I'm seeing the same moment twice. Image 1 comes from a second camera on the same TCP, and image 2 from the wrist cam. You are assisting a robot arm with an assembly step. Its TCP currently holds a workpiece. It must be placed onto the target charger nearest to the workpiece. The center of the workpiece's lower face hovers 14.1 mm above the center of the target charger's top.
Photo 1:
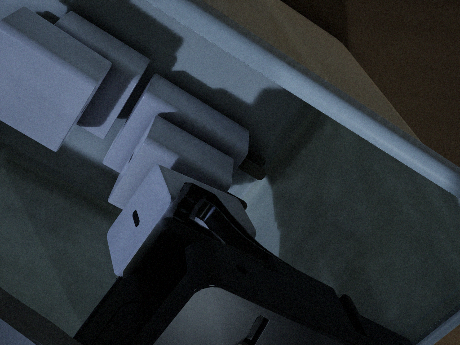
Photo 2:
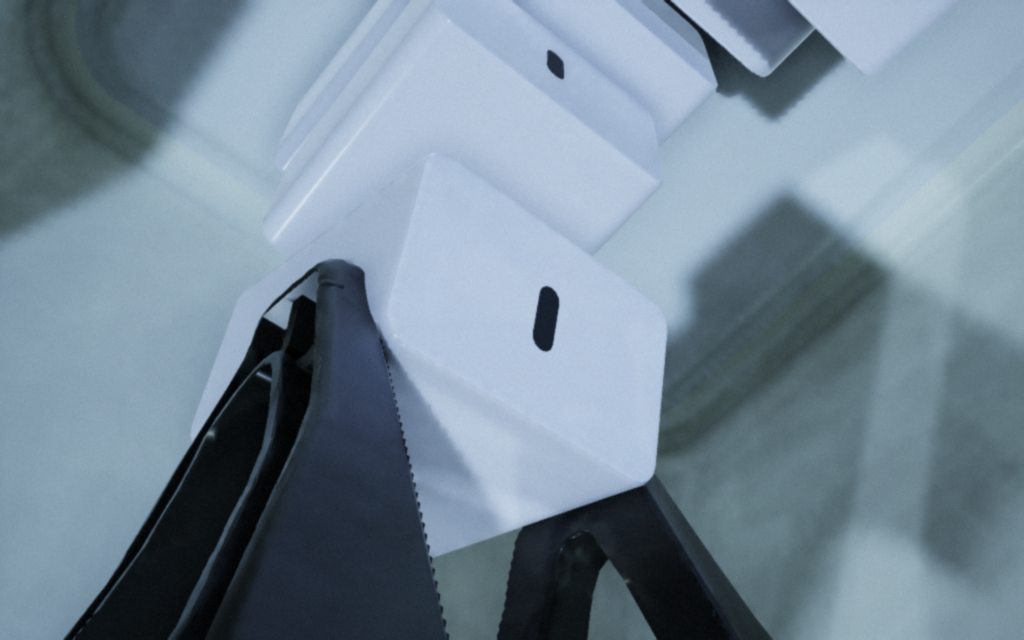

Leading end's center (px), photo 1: [173, 213]
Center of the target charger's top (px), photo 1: [167, 195]
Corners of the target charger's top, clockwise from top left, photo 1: [144, 140], [231, 188], [188, 244], [106, 202]
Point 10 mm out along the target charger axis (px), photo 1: [164, 208]
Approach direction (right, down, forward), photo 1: [0.05, -0.52, 0.86]
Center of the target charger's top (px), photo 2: [457, 213]
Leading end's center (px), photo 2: [450, 295]
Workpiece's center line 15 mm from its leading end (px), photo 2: [427, 392]
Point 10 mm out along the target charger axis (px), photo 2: [452, 249]
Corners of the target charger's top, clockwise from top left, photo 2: [438, 9], [664, 184], [473, 380], [259, 241]
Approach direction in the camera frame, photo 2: [0.03, -0.55, 0.84]
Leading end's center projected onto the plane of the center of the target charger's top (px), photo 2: [457, 241]
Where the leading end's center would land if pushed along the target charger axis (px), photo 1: [177, 195]

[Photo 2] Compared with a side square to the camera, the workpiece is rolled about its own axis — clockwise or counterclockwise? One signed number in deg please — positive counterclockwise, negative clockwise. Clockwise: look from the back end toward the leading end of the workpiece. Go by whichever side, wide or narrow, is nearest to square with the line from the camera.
-31.4

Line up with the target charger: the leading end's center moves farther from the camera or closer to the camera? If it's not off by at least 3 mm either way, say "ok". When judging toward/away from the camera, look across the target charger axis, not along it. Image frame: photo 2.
Closer

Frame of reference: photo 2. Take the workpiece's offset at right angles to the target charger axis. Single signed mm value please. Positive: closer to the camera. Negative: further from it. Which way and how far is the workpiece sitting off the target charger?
-4.5

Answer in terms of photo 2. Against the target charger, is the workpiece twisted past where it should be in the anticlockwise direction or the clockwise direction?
clockwise

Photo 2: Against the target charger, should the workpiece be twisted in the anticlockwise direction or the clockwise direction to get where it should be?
anticlockwise

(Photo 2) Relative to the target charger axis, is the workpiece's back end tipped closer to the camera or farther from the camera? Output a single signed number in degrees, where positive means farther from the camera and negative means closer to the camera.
22.0

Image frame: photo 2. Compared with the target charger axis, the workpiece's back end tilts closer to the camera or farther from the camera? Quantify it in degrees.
22.0 degrees farther

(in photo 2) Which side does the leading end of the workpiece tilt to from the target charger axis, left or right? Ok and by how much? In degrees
3.9 degrees right

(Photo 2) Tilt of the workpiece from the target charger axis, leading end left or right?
Right
